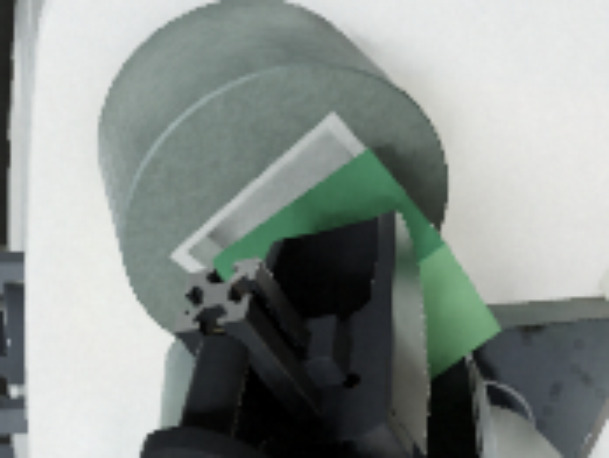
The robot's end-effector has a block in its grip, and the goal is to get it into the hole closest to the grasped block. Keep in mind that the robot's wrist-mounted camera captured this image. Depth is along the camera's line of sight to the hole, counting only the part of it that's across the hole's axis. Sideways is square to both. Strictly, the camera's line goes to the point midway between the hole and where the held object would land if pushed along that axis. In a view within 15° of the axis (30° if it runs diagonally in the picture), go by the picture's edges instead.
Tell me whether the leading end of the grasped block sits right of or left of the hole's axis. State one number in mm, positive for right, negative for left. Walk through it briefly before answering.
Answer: Leading end at (321, 243), hole at (293, 226)
Gap along the axis ≈ 10.2 mm
Pushed straight in, it lands at (305, 218)
Its miss has a component of 14.1 px right
Scale that way ≈ 4.61 px/mm
Offset = 14.1 / 4.61 = 3.1 mm
So: 3.1

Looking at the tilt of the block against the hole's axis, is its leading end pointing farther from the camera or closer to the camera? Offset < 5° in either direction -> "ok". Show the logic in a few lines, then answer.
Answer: If it were straight, the block would be seen about 39° from end-on
It's seen about 38° from end-on
Its back end leans 39 - 38 = 1° closer to the camera, so its leading end points farther from the camera
So: ok

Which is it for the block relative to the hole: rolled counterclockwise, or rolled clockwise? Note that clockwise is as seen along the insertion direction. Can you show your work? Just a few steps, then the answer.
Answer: Across its leading end, its midline runs from (246, 296) to (397, 190)
Matched to the hole, that would run from (252, 302) to (392, 183)
So it's rolled about 6° clockwise
So: clockwise

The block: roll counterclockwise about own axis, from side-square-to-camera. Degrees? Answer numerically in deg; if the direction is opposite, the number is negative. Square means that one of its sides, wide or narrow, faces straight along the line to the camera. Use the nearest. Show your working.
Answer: Across its leading end, its midline runs from (246, 296) to (397, 190)
Square to the camera, that would run from (241, 290) to (400, 196)
So it's rolled about 6° counterclockwise
So: 6

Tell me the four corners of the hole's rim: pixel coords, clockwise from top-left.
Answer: (185, 252), (328, 127), (396, 202), (263, 316)

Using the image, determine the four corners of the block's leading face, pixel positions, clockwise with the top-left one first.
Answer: (211, 258), (368, 147), (423, 229), (278, 331)

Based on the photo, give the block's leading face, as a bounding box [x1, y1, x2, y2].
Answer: [211, 147, 423, 331]

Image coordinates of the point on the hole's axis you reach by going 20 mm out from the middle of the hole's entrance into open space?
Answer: (324, 279)

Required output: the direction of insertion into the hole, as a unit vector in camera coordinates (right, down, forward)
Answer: [-0.38, -0.47, 0.80]

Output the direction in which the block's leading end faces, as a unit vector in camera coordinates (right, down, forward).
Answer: [-0.36, -0.46, 0.81]
